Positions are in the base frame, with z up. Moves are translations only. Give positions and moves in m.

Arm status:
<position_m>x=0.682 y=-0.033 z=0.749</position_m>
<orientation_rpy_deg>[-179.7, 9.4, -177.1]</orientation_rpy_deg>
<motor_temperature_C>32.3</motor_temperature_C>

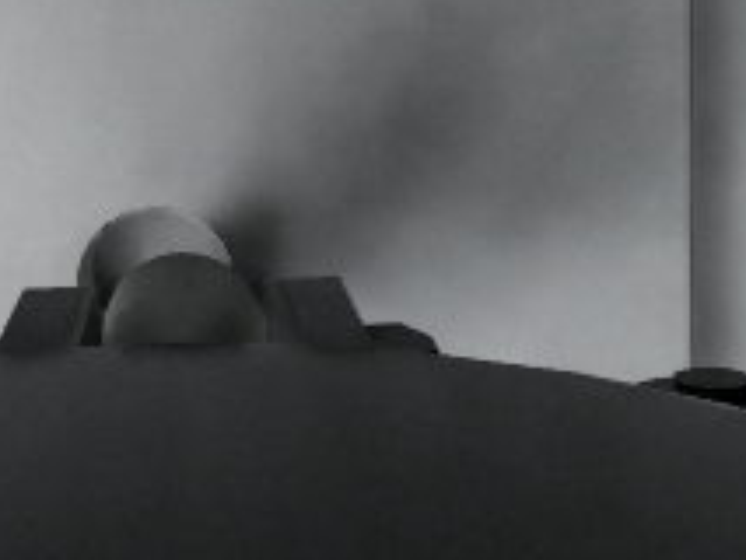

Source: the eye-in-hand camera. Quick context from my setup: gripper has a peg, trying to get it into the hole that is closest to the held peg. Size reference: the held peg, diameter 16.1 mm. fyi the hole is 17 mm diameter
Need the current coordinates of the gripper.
x=0.682 y=-0.033 z=0.749
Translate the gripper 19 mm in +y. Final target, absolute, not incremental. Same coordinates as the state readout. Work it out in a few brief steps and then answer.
Now at x=0.682 y=-0.033 z=0.749
Move by x=0.000 y=0.019 z=0.000
x: 0.682 + 0.000 = 0.682
y: -0.033 + 0.019 = -0.014
z: 0.749 + 0.000 = 0.749
Answer: x=0.682 y=-0.014 z=0.749
